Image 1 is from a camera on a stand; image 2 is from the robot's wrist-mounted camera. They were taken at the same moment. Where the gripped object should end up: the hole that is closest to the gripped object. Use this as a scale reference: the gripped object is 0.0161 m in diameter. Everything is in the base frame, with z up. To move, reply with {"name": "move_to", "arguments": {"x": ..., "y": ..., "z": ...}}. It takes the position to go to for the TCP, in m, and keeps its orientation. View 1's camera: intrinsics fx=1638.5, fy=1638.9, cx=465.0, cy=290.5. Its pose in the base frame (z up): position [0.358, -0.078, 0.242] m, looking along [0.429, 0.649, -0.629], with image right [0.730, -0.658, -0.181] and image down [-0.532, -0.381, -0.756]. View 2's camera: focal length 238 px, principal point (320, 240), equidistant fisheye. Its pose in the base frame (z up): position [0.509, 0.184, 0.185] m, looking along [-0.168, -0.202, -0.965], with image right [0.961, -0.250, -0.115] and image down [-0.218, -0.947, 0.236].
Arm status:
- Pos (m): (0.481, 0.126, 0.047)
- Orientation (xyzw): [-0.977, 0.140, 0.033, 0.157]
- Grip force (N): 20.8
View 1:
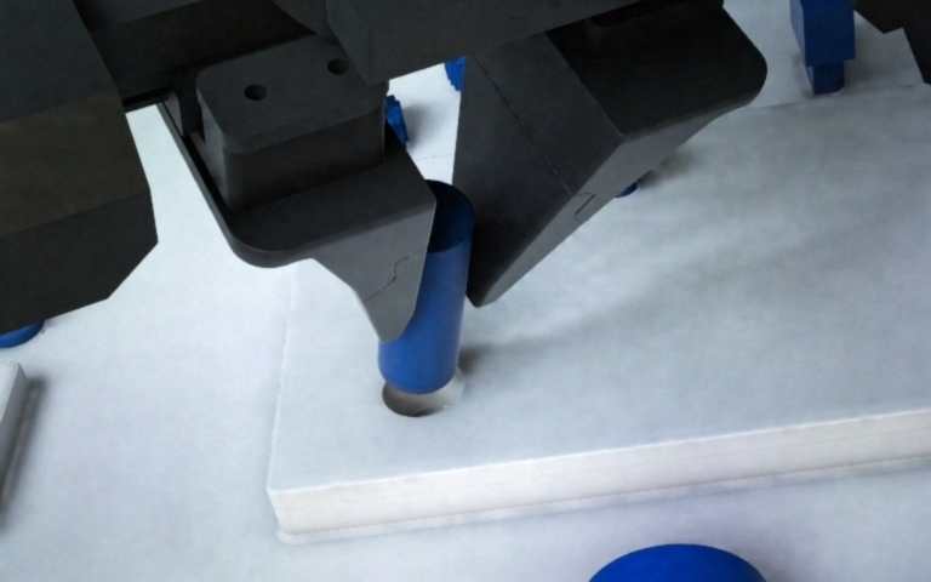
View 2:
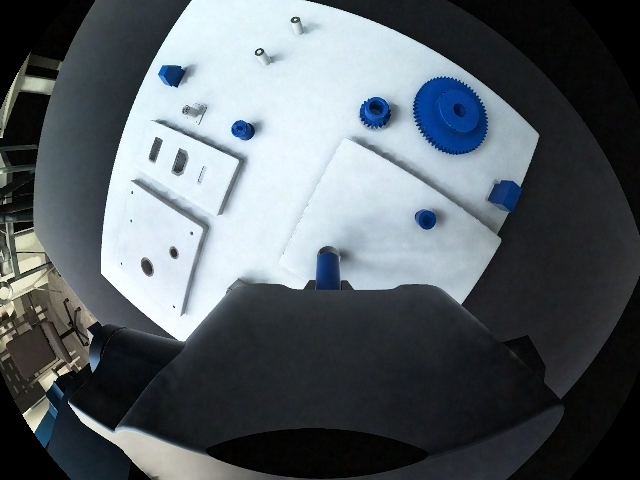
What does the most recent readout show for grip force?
20.8 N
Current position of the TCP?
(0.481, 0.126, 0.047)
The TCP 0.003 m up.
{"name": "move_to", "arguments": {"x": 0.481, "y": 0.126, "z": 0.050}}
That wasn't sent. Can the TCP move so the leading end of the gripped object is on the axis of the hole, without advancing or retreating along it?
{"name": "move_to", "arguments": {"x": 0.481, "y": 0.126, "z": 0.047}}
